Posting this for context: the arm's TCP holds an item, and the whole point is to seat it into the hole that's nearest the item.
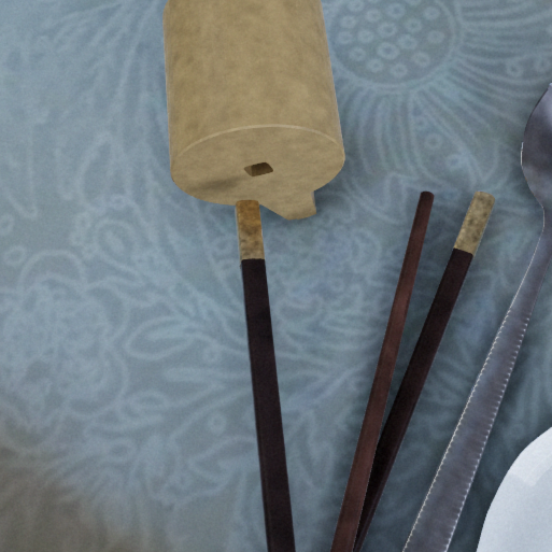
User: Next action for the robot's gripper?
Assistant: Tilt the item's back end 14.5° to the far side, pivoting on its leading end. Twist it 26.3° counterclockwise, as seen from its back end. Move the item 5 mm right and 3 mm to the near side. Then guide it straight in.

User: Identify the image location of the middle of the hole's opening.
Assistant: [258, 169]

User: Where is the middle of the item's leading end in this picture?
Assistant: [246, 205]

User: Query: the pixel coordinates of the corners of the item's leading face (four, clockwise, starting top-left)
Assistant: [235, 198], [259, 197], [257, 212], [234, 212]

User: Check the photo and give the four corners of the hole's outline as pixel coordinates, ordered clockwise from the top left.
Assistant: [242, 167], [266, 161], [275, 171], [251, 177]

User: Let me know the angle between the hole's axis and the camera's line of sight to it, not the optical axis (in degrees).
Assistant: 63.5

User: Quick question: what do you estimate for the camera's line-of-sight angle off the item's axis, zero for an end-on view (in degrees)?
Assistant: 51.2

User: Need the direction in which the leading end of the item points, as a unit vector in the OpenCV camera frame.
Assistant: [-0.13, -0.75, 0.65]

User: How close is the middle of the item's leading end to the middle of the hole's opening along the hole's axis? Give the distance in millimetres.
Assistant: 10 mm

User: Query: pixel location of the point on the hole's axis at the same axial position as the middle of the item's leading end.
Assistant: [261, 199]

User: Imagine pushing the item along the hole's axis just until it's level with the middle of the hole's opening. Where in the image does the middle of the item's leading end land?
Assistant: [243, 175]
